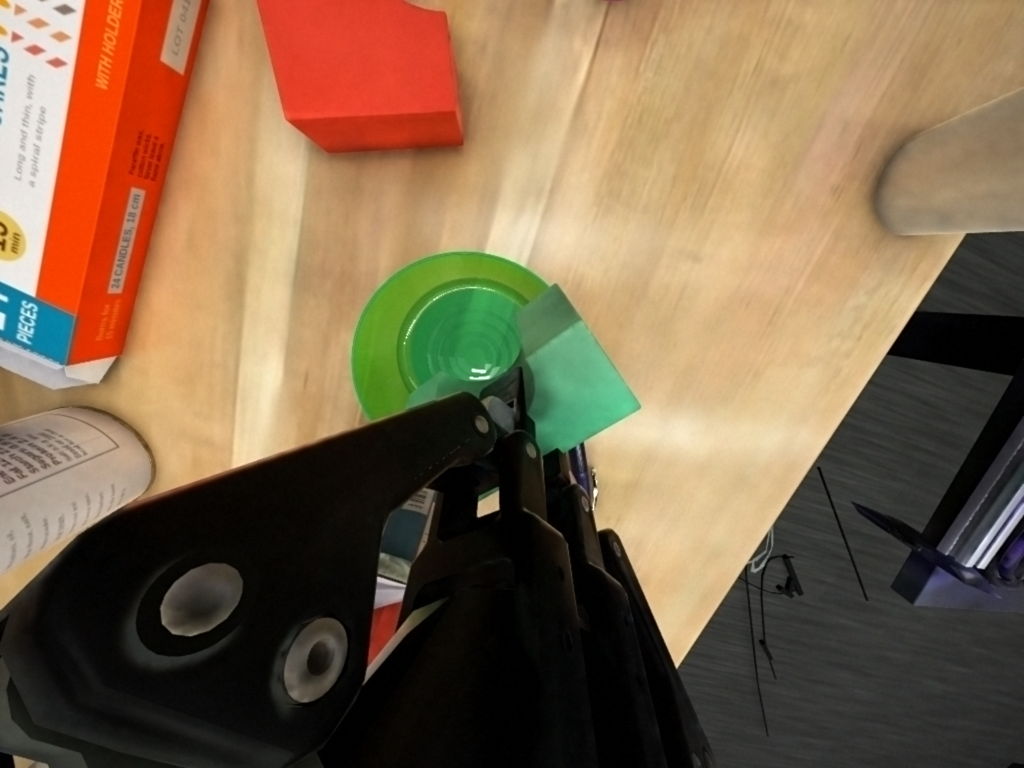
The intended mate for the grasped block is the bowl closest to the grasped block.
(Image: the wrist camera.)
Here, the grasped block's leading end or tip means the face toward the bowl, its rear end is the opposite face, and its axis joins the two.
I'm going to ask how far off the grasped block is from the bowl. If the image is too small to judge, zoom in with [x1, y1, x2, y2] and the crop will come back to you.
[160, 110, 650, 600]
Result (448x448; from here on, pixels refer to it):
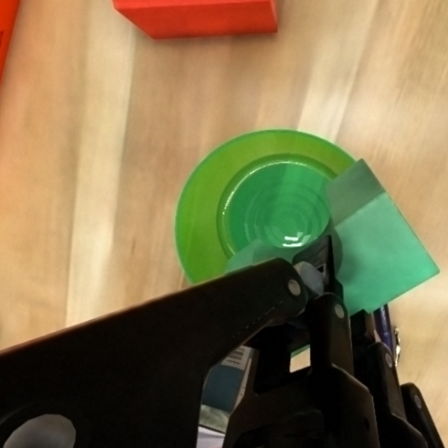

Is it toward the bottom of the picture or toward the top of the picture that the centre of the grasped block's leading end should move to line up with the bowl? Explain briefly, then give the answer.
Leading end at [316, 241], bowl at [283, 242]
Gap along the axis ≈ 31.9 mm
Pushed straight in, it lands at [315, 226]
Its miss has a component of 16.1 px toward the top of the picture
Scale that way ≈ 1.73 px/mm
Offset = 16.1 / 1.73 = 9.3 mm
Final answer: down

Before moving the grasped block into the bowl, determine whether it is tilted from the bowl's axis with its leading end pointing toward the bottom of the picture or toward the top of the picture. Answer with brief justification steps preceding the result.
Leading end at [316, 241]
20 mm back along its center line: [319, 267]
If it were straight, that would be at [318, 255]
The difference has a component of 12.9 px toward the bottom of the picture
At about 2.41 px/mm, that's 12.9 / 2.41 = 5.4 mm
Its rear end leans asin(5.4 / 20) = 16° that way, so its leading end points toward the top of the picture
Final answer: up
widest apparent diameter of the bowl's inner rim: 209 px
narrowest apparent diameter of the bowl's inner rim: 198 px
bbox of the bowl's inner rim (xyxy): [177, 131, 384, 332]
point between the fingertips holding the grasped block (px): [329, 263]
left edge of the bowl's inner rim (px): [178, 244]
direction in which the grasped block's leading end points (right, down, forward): [-0.07, -0.54, 0.84]
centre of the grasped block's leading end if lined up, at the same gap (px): [277, 261]
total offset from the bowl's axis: 20.3 mm
